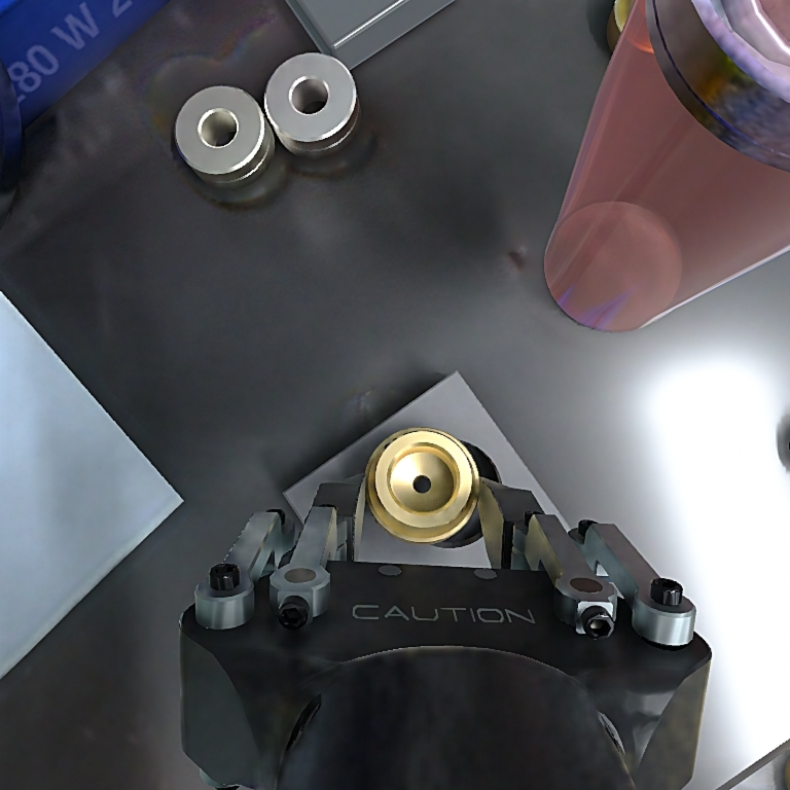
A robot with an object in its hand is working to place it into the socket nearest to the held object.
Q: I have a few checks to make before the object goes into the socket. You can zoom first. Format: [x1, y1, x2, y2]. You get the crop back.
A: [290, 380, 560, 650]
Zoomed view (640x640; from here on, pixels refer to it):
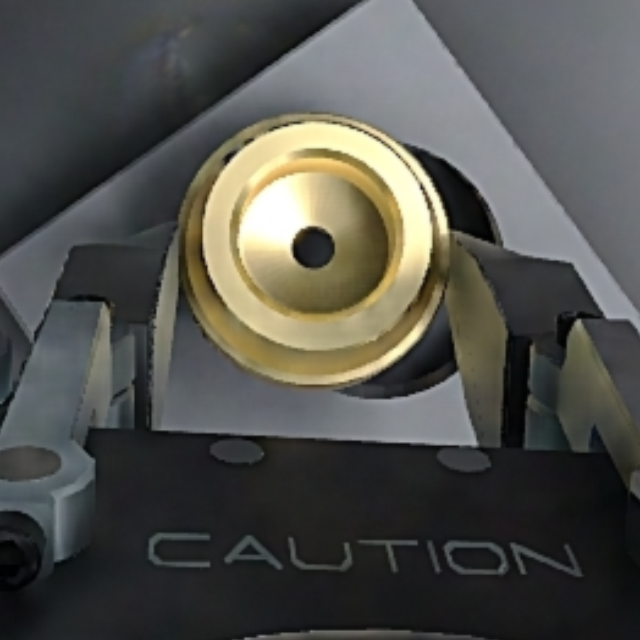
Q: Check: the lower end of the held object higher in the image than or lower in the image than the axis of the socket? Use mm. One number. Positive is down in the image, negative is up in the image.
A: -2
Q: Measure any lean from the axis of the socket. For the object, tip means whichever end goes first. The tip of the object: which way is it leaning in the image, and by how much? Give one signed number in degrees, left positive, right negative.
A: 4°
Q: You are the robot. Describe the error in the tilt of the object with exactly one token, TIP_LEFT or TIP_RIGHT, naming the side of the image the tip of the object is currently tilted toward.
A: TIP_LEFT
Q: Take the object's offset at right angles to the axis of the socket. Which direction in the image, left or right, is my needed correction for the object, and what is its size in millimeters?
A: Right, 10 mm
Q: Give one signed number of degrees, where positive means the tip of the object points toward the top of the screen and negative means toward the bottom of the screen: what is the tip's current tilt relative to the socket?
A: -11
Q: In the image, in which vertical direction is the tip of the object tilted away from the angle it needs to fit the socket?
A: Down
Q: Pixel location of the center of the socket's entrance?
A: [375, 268]
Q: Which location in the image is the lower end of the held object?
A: [309, 259]
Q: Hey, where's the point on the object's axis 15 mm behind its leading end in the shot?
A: [313, 245]
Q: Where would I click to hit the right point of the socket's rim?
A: [506, 269]
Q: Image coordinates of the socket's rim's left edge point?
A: [247, 267]
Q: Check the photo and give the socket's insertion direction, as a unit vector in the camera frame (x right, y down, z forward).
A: [0.08, 0.09, 0.99]
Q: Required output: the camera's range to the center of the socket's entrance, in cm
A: 24.4 cm
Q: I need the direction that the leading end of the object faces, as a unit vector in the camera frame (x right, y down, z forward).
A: [0.00, 0.27, 0.96]
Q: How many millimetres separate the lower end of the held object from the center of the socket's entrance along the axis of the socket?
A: Unclear from nearly end-on: about 0 to 16 mm. A side view would help.
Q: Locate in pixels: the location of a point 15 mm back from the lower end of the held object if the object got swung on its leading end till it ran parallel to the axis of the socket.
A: [305, 265]
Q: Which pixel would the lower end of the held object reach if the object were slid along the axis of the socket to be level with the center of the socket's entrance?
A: [311, 255]
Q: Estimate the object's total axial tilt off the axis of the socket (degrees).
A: 12
